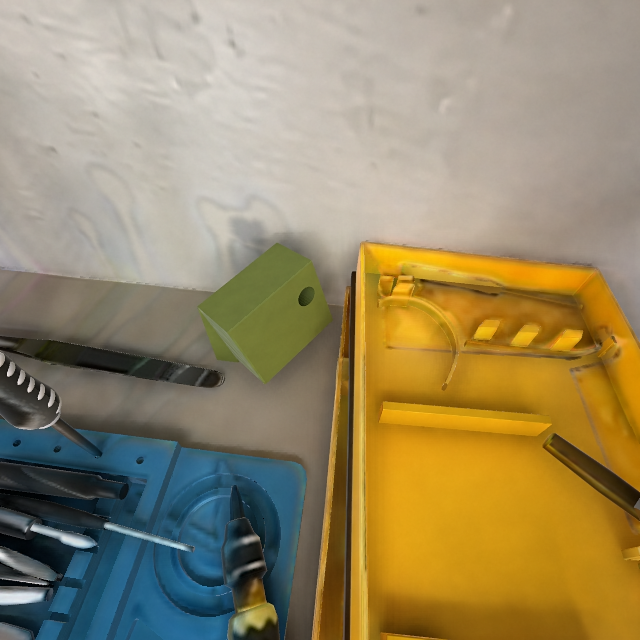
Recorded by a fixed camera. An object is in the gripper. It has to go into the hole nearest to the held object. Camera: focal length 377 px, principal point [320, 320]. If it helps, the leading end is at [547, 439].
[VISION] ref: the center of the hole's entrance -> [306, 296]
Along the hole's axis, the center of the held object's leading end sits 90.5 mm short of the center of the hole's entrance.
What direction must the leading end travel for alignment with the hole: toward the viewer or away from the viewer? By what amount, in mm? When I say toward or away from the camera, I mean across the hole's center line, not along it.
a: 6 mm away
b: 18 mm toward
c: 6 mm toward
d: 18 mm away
a

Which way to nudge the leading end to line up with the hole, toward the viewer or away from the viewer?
Away

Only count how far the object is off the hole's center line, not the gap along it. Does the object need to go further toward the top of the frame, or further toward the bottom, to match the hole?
Further toward the bottom

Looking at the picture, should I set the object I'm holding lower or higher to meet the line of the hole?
lower

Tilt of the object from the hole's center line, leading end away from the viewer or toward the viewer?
Toward

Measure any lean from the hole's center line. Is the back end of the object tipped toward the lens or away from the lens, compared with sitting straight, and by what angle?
Away from the lens, 12.7°
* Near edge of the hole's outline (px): [300, 292]
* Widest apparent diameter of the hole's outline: 22 px
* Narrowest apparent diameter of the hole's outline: 14 px
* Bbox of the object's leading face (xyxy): [540, 431, 553, 446]
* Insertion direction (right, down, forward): [-0.68, -0.44, 0.59]
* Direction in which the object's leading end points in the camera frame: [-0.72, -0.57, 0.40]
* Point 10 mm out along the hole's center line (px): [324, 307]
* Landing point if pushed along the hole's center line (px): [299, 289]
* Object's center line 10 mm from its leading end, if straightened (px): [594, 467]
